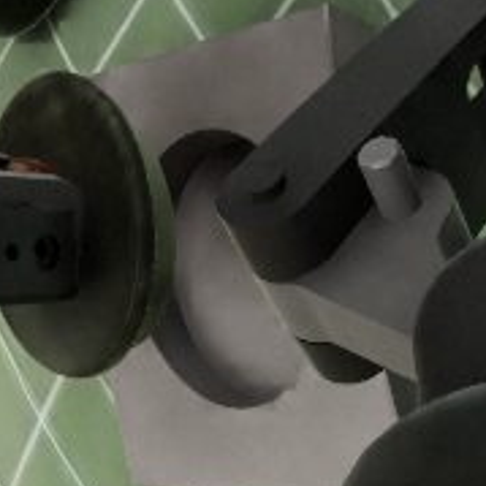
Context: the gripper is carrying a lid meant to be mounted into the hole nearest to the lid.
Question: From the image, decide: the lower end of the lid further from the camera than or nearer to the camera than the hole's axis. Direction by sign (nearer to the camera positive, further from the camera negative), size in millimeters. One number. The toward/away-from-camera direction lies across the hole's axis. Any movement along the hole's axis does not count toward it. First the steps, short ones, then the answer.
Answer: Leading end at [100, 229], hole at [215, 268]
Gap along the axis ≈ 27.9 mm
Pushed straight in, it lands at [189, 240]
Its miss has a component of 24.0 px further from the camera
Scale that way ≈ 2.87 px/mm
Offset = 24.0 / 2.87 = 8.4 mm
Answer: -8.4
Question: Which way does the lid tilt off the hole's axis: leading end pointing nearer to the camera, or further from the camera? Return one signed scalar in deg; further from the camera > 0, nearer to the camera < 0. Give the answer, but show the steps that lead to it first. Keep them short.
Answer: If it were straight, the lid would be seen about 52° from end-on
It's seen about 50° from end-on
Its rear end leans 52 - 50 = 2° nearer to the camera, so its leading end points further from the camera
Answer: +2
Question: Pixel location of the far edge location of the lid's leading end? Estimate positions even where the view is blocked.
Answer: [37, 221]
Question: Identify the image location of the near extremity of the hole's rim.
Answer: [317, 274]
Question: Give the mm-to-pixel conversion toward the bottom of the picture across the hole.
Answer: 4.5
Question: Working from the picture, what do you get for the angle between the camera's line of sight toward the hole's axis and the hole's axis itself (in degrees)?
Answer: 45 degrees
